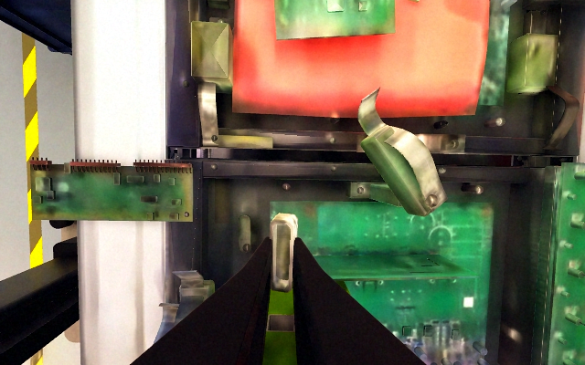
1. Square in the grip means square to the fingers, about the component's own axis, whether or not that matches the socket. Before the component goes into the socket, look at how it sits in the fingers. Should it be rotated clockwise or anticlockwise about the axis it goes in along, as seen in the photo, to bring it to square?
It should be rotated anticlockwise.
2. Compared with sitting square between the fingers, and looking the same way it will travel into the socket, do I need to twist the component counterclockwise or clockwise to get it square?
counterclockwise
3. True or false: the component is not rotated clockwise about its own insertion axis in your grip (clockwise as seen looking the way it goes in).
False
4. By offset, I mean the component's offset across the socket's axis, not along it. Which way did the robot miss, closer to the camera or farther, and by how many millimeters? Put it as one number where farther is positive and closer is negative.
+4.2 mm
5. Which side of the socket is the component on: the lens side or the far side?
the far side
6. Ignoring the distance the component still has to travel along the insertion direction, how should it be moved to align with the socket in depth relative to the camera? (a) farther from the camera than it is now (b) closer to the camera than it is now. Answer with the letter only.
b
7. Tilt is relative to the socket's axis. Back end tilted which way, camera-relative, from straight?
Toward the camera.
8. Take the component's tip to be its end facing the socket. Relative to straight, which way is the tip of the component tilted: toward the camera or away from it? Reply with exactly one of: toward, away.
away
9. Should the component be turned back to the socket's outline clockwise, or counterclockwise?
counterclockwise
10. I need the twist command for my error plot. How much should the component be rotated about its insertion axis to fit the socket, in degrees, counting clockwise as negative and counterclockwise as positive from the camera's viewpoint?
11°
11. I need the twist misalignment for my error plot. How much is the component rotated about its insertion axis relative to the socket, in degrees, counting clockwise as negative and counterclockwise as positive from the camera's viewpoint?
-11°
